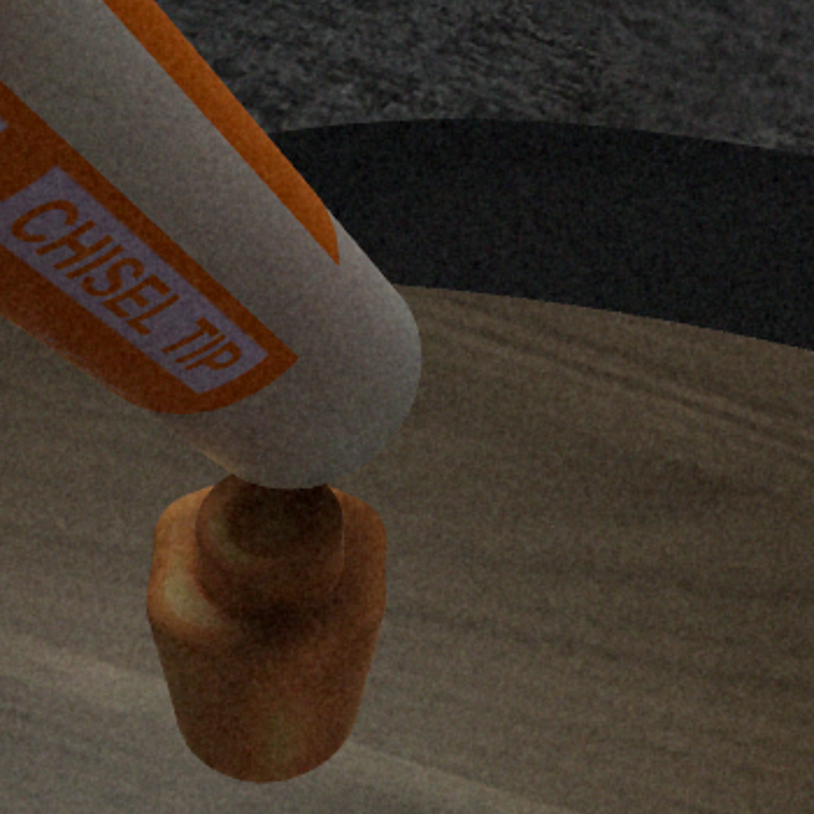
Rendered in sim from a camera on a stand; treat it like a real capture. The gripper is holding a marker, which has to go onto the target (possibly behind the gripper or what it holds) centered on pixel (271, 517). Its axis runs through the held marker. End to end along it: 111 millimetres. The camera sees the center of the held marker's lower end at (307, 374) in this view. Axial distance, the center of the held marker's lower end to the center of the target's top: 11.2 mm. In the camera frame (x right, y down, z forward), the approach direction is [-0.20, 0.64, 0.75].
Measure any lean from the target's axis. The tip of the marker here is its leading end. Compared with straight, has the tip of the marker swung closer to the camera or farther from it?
farther

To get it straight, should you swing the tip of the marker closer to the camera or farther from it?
closer

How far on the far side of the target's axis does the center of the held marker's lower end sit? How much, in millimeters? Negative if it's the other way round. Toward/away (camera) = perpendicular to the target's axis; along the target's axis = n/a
4.9

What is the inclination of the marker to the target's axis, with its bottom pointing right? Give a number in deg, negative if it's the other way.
24

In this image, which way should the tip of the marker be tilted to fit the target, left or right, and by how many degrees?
Left, 24 degrees
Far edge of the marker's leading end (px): (295, 268)
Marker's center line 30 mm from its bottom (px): (92, 180)
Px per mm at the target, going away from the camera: 11.0
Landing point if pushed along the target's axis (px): (303, 465)
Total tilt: 29 degrees
